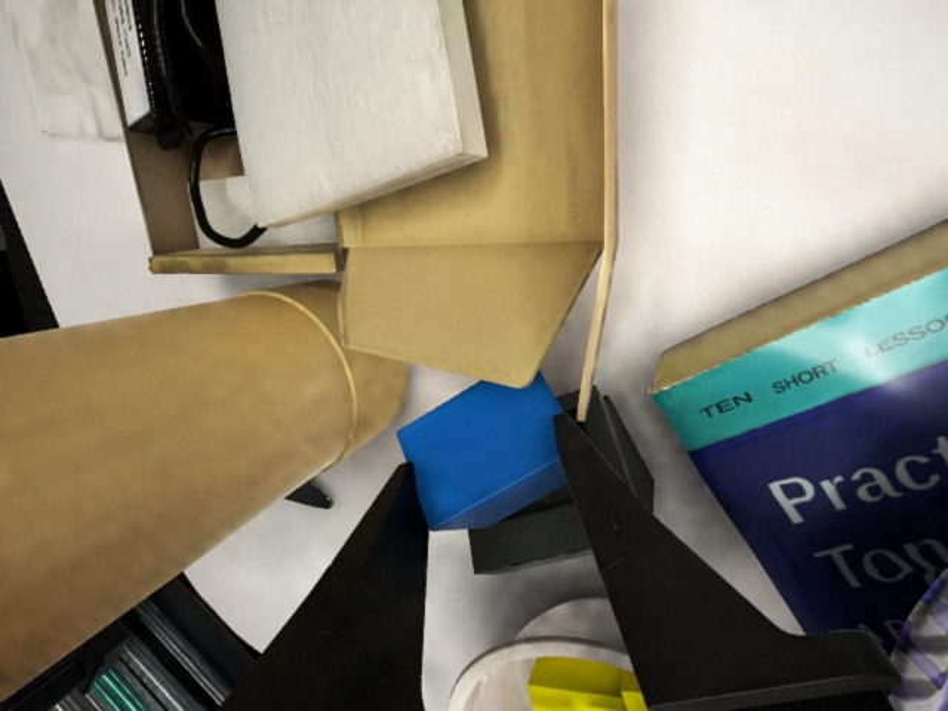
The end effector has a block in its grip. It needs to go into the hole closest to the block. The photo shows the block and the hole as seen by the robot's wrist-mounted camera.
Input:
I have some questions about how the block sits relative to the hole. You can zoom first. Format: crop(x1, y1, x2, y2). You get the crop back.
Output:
crop(390, 320, 660, 590)
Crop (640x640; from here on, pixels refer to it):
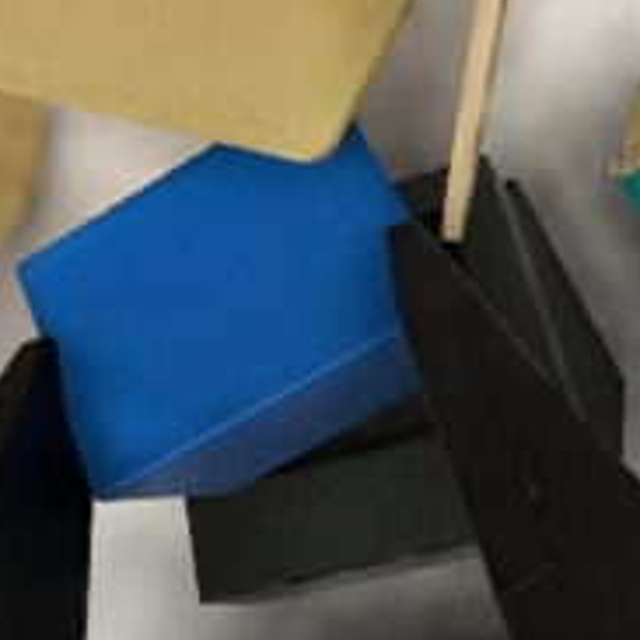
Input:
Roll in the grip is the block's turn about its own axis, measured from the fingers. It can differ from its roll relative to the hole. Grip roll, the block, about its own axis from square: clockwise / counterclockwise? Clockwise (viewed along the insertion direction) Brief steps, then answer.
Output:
Across its leading end, its midline runs from (182, 387) to (397, 263)
Square in the fingers, that would run from (175, 361) to (408, 289)
So it's rolled about 13° counterclockwise
Answer: counterclockwise
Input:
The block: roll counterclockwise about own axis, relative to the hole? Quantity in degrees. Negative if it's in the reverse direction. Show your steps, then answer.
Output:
Across its leading end, its midline runs from (182, 387) to (397, 263)
Matched to the hole, that would run from (174, 359) to (408, 292)
So it's rolled about 14° counterclockwise
Answer: 14
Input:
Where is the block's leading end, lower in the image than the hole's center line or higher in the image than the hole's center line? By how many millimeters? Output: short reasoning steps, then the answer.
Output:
Leading end at (288, 326), hole at (352, 342)
Gap along the axis ≈ 24.3 mm
Pushed straight in, it lands at (338, 358)
Its miss has a component of 14.4 px down in the image
Scale that way ≈ 6.19 px/mm
Offset = 14.4 / 6.19 = 2.3 mm
Answer: lower, 2.3 mm
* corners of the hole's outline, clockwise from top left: (218, 279), (446, 207), (509, 416), (254, 481)
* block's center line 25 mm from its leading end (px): (226, 287)
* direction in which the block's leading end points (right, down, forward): [0.38, 0.39, 0.84]
